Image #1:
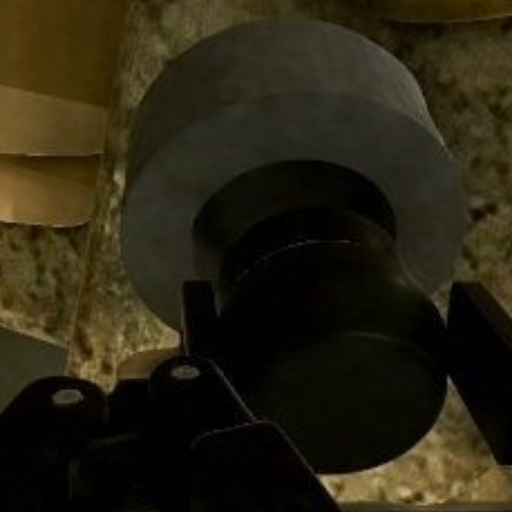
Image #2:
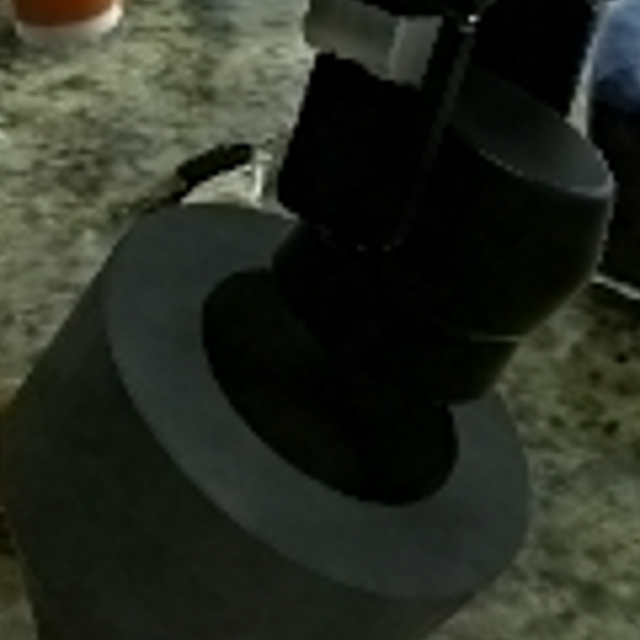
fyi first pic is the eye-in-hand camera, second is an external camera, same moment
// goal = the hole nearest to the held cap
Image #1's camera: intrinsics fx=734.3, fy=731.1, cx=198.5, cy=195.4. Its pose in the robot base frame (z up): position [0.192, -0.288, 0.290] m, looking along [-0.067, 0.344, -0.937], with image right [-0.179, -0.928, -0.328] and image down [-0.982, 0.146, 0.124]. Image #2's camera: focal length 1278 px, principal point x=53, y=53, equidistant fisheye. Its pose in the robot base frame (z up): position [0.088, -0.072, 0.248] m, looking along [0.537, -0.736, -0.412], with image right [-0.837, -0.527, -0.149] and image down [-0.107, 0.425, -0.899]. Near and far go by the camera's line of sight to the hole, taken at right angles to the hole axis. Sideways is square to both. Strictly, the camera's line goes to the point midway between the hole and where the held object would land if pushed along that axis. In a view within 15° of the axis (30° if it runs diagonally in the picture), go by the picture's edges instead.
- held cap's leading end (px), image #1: x=310, y=284
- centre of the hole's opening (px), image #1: x=292, y=245
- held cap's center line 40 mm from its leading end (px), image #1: x=338, y=400
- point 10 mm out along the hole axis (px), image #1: x=297, y=269
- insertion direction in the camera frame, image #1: [-0.02, -0.60, 0.80]
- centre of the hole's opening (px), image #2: x=334, y=380
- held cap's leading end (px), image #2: x=389, y=312
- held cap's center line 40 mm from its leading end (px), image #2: x=501, y=131
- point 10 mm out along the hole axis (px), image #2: x=364, y=344
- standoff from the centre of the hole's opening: 16.9 mm
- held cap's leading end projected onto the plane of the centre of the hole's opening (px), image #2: x=337, y=373
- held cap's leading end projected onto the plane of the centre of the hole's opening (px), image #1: x=301, y=242

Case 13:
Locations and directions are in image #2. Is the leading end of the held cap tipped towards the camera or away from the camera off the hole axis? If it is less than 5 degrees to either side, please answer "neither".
neither

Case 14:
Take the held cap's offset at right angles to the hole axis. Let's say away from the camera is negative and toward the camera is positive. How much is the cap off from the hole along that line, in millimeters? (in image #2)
-2.5 mm

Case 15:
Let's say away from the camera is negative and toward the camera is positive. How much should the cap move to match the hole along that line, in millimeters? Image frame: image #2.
+2.5 mm

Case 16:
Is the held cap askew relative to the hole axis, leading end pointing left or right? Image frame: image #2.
right
